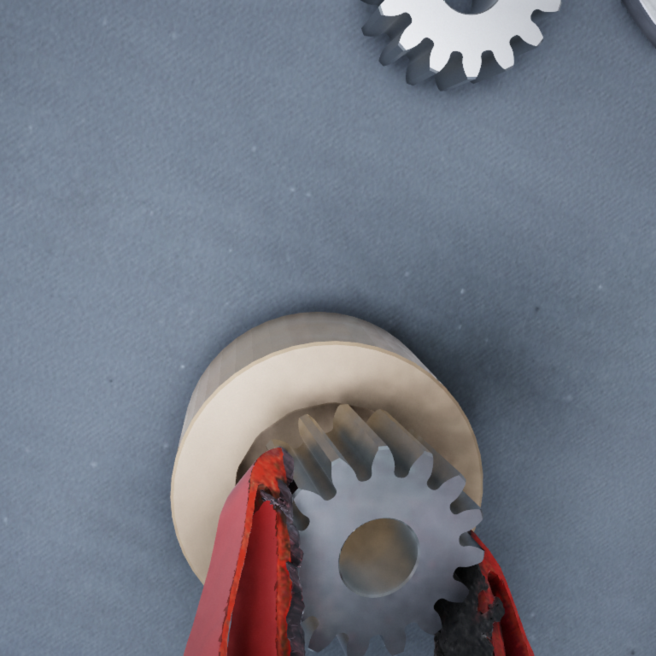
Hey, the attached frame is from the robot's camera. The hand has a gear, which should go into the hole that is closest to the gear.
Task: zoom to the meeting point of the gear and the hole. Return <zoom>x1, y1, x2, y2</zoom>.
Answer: <zoom>180, 310, 520, 650</zoom>
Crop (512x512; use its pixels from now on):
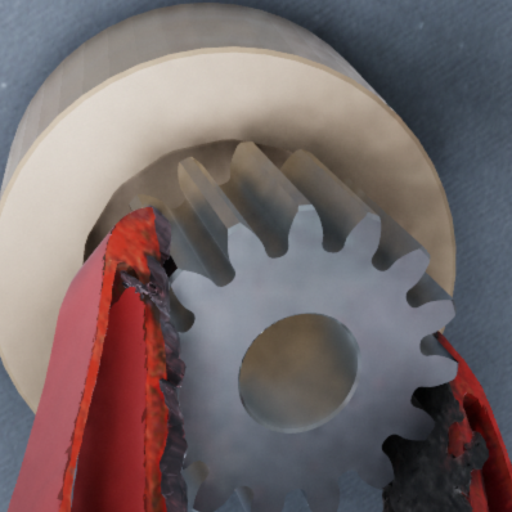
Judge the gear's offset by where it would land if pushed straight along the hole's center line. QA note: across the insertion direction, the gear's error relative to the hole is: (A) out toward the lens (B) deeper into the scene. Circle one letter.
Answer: A
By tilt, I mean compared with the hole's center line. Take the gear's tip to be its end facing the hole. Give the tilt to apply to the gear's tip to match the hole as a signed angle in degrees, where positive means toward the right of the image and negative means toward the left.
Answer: +8°
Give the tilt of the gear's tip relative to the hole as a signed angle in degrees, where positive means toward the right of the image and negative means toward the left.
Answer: -8°
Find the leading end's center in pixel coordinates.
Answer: [242, 285]
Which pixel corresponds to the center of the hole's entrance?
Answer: [226, 279]
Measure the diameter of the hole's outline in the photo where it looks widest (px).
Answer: 290
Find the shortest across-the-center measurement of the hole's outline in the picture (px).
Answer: 268
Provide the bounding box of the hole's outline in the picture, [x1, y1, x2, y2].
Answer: [80, 139, 368, 411]
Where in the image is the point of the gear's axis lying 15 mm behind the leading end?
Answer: [274, 333]
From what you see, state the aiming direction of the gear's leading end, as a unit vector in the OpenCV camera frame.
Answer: [-0.26, -0.21, 0.94]
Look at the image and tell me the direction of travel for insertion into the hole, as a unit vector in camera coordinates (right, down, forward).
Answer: [-0.11, -0.19, 0.97]
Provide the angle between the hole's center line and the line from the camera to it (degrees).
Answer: 24
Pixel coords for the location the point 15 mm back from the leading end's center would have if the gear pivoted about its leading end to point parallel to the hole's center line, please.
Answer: [256, 333]
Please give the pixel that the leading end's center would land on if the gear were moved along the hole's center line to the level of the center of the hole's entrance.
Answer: [233, 257]
